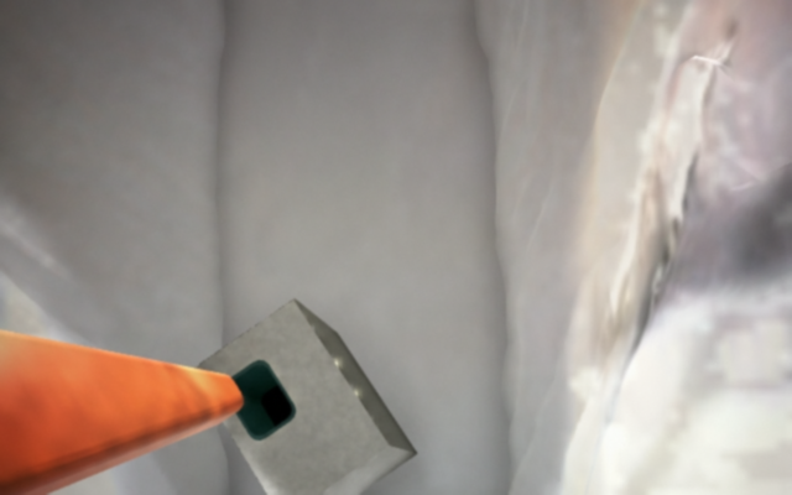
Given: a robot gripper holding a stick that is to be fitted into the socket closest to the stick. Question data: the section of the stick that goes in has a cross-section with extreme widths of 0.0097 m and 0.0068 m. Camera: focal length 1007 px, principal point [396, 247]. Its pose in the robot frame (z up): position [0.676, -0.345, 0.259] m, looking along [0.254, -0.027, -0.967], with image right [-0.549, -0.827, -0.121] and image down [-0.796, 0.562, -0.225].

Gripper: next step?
Swing the stick's tail end 6° toward the top of the picture, pivoting on its leading end. Shift the stick 2.5 mm to the left and 2.5 mm toward the top of the picture. Then push it straight in.

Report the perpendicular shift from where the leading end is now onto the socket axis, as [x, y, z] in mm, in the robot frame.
[3.4, 0.7, 0.0]

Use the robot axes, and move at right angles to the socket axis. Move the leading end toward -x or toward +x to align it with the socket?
+x

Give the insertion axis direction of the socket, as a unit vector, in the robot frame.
[0.00, 0.00, -1.00]

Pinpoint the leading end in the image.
[222, 399]

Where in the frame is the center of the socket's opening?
[259, 399]

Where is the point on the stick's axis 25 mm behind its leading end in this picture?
[166, 403]

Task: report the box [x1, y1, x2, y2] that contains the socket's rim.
[223, 360, 295, 440]

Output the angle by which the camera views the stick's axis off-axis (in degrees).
17

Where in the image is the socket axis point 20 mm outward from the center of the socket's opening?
[229, 390]

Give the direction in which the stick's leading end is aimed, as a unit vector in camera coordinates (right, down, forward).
[0.12, 0.13, 0.98]

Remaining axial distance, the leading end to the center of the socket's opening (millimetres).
31.9 mm

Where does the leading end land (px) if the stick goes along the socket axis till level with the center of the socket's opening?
[271, 413]
